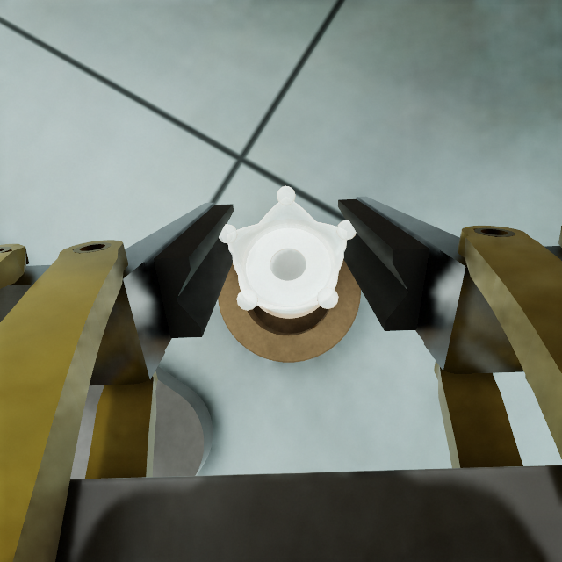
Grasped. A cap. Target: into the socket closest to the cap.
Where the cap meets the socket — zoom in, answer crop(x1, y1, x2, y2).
crop(160, 180, 380, 400)
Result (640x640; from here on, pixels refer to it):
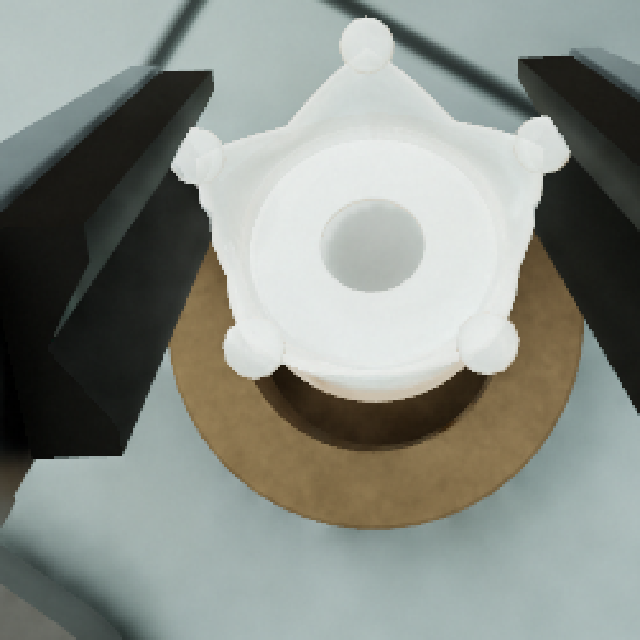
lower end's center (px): (375, 282)
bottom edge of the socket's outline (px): (370, 452)
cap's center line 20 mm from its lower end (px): (370, 229)
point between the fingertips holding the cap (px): (367, 130)
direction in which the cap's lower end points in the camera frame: [0.06, 0.35, 0.93]
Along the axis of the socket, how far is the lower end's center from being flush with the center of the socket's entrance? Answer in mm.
Unclear when looking along the axis: roughly 0 to 12 mm. A side view would settle it.
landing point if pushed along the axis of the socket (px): (379, 289)
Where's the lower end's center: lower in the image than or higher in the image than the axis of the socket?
higher
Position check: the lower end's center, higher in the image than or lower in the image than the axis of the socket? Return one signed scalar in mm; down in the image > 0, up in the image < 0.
-4.4
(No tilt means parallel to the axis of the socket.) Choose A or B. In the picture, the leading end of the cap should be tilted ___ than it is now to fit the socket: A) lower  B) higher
B
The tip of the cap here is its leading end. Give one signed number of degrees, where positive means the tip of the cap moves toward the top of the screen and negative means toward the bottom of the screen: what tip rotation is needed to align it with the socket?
14
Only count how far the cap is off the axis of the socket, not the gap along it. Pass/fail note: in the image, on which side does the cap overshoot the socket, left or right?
Right
